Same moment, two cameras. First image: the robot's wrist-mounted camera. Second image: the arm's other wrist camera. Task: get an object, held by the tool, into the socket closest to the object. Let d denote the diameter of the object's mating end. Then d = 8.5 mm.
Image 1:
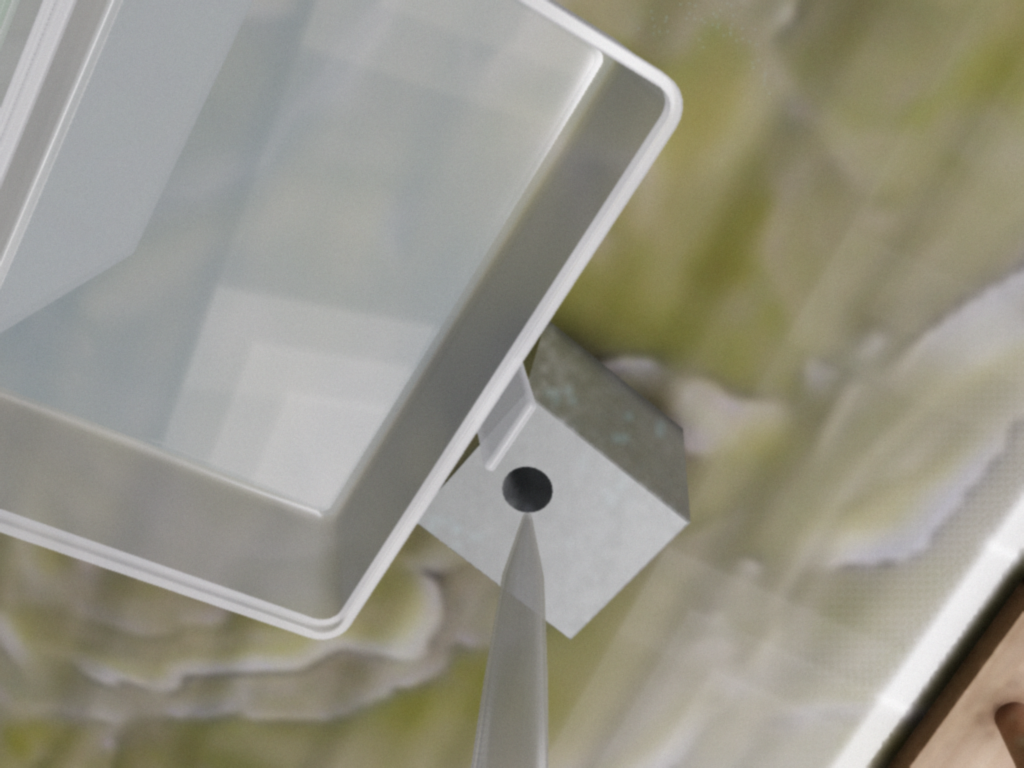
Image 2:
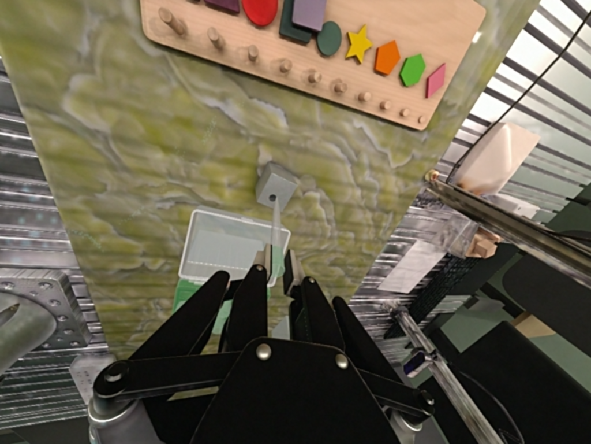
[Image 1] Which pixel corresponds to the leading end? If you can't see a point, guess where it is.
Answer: (527, 516)
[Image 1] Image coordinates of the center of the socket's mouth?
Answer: (527, 489)
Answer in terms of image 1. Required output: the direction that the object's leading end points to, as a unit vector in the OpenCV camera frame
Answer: [0.04, -0.23, 0.97]
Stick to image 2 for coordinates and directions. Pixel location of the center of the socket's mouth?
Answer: (272, 198)
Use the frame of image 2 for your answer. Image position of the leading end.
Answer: (276, 197)
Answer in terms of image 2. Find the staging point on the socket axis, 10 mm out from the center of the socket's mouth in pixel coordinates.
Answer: (273, 201)
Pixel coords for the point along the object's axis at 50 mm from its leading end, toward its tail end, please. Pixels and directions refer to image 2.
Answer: (276, 213)
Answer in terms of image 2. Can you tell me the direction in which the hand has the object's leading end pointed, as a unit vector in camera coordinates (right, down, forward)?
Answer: [-0.08, -0.50, 0.86]
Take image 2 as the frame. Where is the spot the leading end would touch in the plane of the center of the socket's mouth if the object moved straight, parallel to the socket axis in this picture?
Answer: (276, 197)
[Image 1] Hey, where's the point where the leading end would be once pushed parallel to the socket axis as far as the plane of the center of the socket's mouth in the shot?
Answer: (527, 513)
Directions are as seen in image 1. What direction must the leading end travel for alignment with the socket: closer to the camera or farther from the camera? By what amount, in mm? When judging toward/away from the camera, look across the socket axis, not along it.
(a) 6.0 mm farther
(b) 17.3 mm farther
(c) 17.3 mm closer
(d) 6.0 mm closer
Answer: d
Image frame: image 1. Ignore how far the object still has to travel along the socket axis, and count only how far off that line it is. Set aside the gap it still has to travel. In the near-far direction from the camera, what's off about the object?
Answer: It's too far from the camera.
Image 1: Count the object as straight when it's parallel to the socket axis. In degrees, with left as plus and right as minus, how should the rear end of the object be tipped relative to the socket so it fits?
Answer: +3°
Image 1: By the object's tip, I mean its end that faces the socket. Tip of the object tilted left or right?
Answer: Left
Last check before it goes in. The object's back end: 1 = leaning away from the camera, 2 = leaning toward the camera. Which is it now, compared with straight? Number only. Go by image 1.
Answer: 2
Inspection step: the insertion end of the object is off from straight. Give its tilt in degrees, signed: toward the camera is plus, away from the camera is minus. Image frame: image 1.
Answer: -8°
